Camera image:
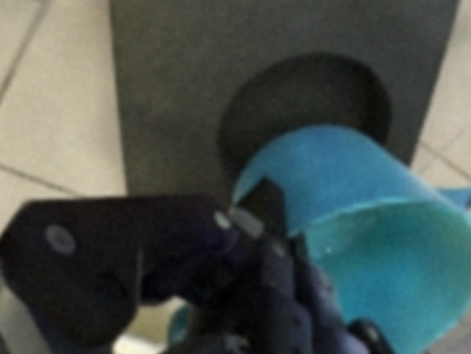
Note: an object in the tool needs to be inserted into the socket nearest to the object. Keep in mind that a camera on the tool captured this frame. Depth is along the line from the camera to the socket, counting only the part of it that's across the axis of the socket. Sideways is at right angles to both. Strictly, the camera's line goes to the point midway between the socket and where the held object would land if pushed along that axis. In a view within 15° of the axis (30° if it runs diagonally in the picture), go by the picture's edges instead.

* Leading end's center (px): x=311, y=190
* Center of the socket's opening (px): x=307, y=134
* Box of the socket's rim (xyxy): [215, 52, 391, 201]
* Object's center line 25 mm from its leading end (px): x=328, y=230
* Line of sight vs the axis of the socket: 41 degrees
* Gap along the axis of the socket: 14 mm
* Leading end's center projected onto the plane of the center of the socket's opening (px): x=302, y=168
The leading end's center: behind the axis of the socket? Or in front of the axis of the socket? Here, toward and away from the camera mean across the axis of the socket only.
Behind
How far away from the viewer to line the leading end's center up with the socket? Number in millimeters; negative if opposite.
-17
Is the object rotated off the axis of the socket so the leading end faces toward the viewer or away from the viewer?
Away
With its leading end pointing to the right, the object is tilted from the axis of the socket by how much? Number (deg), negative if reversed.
0
